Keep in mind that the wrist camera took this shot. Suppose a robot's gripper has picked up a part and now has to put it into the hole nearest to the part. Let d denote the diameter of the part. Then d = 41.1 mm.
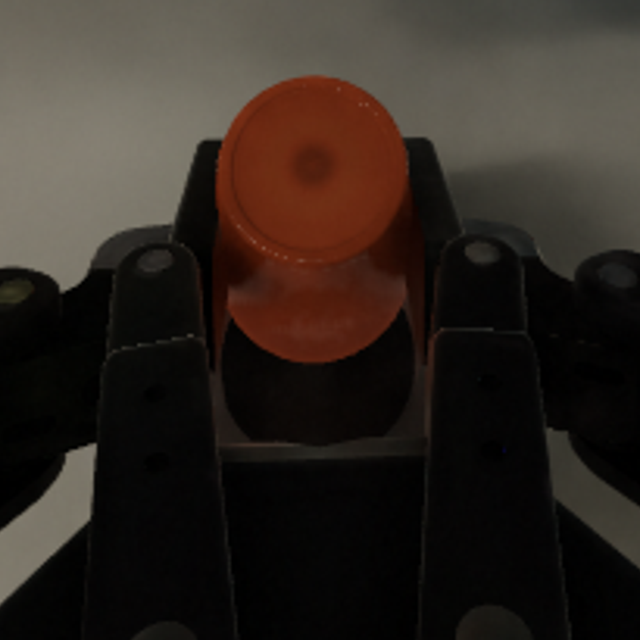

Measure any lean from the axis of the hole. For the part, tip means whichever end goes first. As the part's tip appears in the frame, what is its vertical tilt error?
Tip tilted up
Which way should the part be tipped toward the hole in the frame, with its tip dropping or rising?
dropping
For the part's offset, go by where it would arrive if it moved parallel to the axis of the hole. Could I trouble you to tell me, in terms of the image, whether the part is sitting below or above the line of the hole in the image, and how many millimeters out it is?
Above, 15.4 mm
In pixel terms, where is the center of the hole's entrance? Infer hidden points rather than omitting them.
[317, 335]
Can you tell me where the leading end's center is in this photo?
[315, 249]
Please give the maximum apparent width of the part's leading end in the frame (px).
212 px
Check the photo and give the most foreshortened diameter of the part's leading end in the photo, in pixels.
196 px
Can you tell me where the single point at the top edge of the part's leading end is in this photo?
[318, 151]
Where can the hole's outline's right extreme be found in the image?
[422, 335]
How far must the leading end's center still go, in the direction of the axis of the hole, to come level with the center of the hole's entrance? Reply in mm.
Can't tell exactly when looking along the axis: roughly 0 to 20 mm. A side view would settle it.
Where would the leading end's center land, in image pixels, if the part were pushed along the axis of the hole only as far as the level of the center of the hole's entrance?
[315, 252]
